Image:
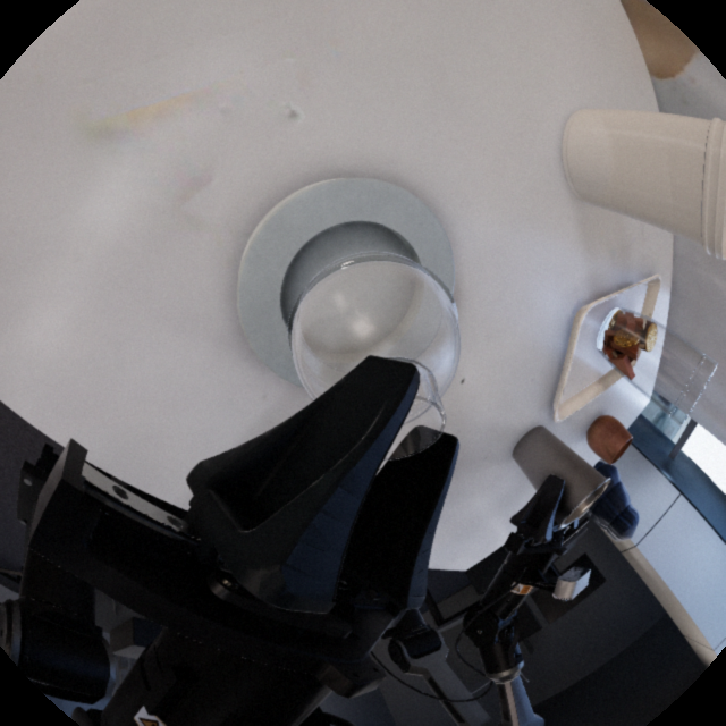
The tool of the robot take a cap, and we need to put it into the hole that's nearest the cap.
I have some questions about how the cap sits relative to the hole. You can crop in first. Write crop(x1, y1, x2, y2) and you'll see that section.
crop(200, 140, 490, 430)
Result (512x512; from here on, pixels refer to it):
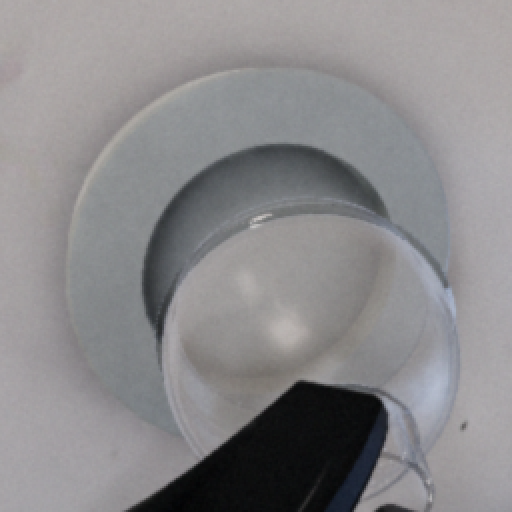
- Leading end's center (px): (303,319)
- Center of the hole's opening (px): (277,277)
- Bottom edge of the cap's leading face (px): (299,415)
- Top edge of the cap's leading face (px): (307,196)
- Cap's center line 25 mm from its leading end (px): (313,368)
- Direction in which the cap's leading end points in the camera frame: [-0.09, -0.65, 0.76]
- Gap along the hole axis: 12.7 mm
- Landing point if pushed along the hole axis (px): (289,303)
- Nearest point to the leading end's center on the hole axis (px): (291,292)

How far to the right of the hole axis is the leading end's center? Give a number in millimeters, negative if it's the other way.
4.0

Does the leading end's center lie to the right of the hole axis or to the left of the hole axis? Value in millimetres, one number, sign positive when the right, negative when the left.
4.0

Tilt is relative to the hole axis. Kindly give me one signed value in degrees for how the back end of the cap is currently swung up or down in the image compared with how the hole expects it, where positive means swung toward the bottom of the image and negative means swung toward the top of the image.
+8°

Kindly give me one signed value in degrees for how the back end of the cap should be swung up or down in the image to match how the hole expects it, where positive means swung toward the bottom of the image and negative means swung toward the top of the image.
-8°

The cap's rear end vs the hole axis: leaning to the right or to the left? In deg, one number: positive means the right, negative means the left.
-14

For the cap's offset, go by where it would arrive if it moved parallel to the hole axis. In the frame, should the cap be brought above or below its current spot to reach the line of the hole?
Above
